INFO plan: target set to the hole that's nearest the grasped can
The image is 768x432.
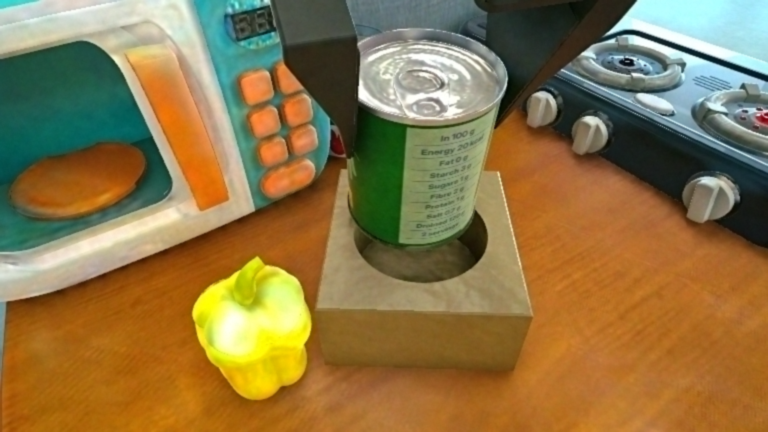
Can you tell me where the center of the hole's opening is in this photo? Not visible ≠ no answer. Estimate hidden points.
(420, 230)

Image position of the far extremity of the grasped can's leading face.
(413, 158)

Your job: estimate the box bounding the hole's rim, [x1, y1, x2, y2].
[353, 188, 487, 282]

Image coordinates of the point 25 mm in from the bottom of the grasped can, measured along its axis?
(414, 166)

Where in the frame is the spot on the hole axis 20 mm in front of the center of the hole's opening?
(421, 201)

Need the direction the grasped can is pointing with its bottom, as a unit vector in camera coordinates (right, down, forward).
[-0.02, 0.66, 0.75]

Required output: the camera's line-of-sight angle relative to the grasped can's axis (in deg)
43 degrees

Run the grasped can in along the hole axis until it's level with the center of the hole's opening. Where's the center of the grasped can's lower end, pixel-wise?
(410, 209)

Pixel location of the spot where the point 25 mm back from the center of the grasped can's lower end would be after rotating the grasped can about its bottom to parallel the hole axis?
(412, 163)

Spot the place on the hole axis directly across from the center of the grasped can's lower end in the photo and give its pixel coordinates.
(420, 221)

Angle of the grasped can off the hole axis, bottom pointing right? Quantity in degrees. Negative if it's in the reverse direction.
-2

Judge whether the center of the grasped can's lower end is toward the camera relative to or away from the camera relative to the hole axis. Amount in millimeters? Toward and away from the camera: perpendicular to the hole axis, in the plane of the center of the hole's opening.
Away, 16.1 mm

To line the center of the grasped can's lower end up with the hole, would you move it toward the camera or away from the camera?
Toward

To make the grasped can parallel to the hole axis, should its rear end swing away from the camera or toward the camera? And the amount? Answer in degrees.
Away, 6 degrees

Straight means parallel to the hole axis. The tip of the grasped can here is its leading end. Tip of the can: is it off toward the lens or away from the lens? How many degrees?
Away from the lens, 6°

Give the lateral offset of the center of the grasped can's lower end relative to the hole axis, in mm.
17.0 mm
